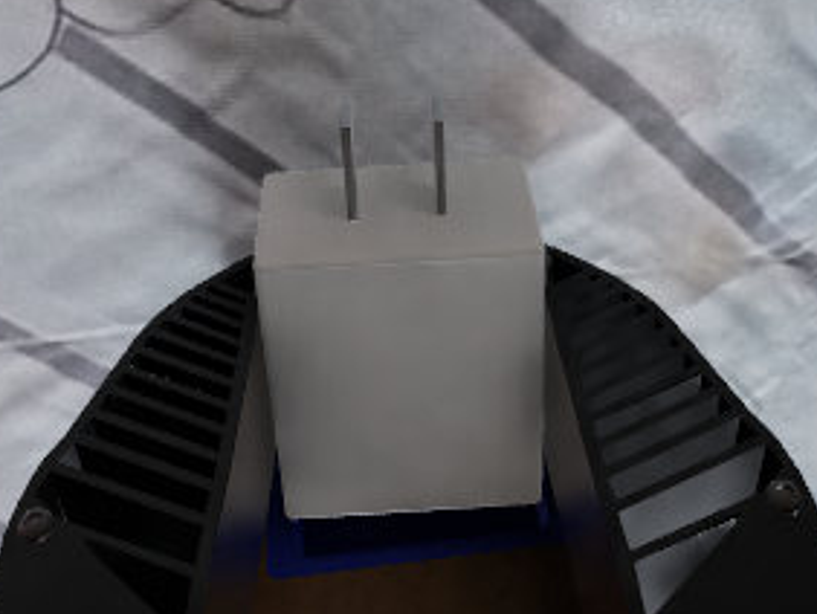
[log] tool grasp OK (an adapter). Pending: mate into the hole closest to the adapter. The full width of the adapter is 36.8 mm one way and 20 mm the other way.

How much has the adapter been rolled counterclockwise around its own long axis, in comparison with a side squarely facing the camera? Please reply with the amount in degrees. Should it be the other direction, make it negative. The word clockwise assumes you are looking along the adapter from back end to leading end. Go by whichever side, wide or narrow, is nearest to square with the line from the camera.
0
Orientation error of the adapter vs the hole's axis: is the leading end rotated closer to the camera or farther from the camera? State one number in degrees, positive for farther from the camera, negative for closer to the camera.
-20
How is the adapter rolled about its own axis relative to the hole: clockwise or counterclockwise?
Clockwise
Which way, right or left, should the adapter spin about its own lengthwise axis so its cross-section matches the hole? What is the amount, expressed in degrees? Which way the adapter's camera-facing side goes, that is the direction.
3 deg right
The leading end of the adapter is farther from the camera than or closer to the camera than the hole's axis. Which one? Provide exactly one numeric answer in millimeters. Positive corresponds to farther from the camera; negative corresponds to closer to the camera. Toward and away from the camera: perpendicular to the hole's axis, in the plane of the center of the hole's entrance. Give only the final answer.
0.1
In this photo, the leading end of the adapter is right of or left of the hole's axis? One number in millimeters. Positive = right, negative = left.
-0.5
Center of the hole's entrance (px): (415, 470)
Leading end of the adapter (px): (411, 457)
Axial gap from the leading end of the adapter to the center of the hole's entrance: 4.8 mm
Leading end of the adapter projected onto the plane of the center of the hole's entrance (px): (412, 469)
